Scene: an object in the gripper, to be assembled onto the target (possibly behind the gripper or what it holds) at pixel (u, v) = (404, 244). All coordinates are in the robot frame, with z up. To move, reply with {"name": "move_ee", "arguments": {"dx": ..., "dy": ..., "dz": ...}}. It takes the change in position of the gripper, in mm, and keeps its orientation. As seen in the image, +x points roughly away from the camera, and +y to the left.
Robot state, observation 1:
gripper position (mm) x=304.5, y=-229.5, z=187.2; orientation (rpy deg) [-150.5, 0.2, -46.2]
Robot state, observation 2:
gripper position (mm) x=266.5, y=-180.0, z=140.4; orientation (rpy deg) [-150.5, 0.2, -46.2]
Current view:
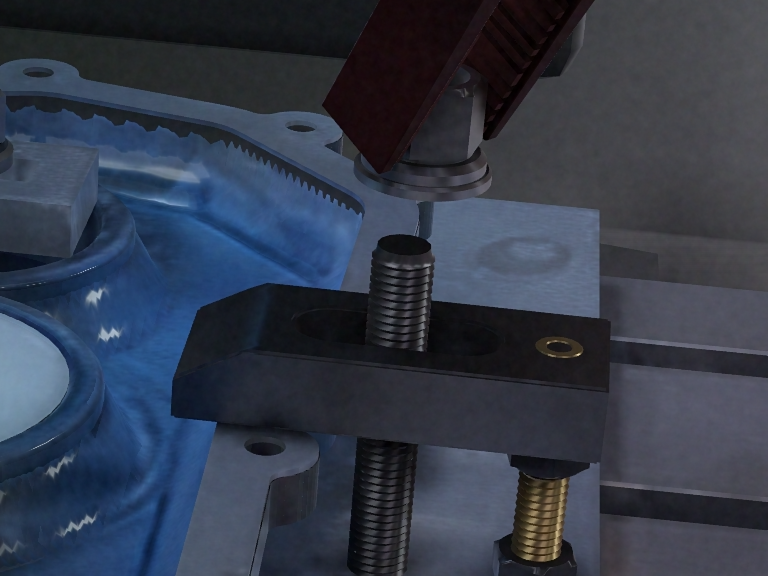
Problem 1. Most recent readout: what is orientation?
[-150.5, 0.2, -46.2]

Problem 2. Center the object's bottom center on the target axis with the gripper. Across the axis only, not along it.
{"name": "move_ee", "arguments": {"dx": -5.0, "dy": 3.2, "dz": 0.0}}

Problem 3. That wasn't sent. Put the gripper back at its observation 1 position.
{"name": "move_ee", "arguments": {"dx": 38.0, "dy": -49.5, "dz": 46.8}}

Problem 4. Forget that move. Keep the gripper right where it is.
{"name": "move_ee", "arguments": {"dx": 0.0, "dy": 0.0, "dz": 0.0}}
